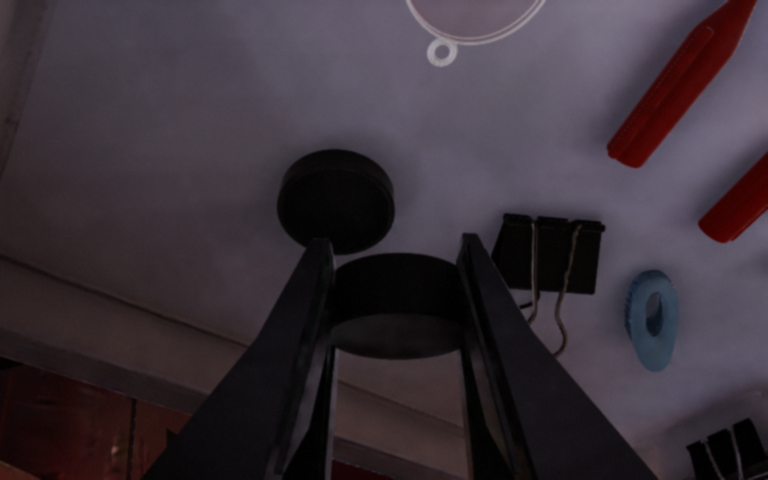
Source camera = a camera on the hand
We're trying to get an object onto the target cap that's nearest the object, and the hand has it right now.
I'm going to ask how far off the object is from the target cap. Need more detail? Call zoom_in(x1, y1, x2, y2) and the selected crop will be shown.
zoom_in(150, 30, 550, 430)
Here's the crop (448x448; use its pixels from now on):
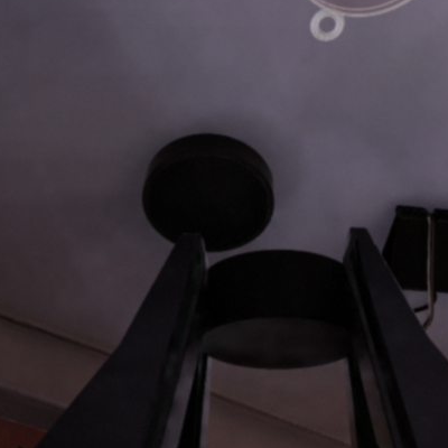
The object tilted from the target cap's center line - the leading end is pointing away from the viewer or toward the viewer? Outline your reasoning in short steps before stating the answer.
Leading end at [278, 284]
10 mm back along its center line: [278, 331]
If it were straight, that would be at [280, 323]
The difference has a component of 10.3 px away from the viewer
At about 3.29 px/mm, that's 10.3 / 3.29 = 3.1 mm
Its tail end leans asin(3.1 / 10) = 18° that way, so its leading end points toward the viewer
Answer: toward
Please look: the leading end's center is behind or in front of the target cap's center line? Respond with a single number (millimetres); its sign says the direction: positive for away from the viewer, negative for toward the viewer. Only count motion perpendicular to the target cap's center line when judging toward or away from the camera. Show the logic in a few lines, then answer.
Leading end at [278, 284], target cap at [208, 205]
Gap along the axis ≈ 26.3 mm
Pushed straight on, it lands at [273, 202]
Its miss has a component of 4.9 px toward the viewer
Scale that way ≈ 3.27 px/mm
Offset = 4.9 / 3.27 = 1.5 mm
Answer: -1.5
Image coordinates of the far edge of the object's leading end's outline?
[273, 313]
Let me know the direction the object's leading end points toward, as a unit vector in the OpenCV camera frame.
[0.01, -0.87, 0.49]
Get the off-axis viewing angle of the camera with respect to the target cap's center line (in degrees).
40 degrees
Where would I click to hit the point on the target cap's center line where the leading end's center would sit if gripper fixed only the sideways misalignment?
[201, 288]
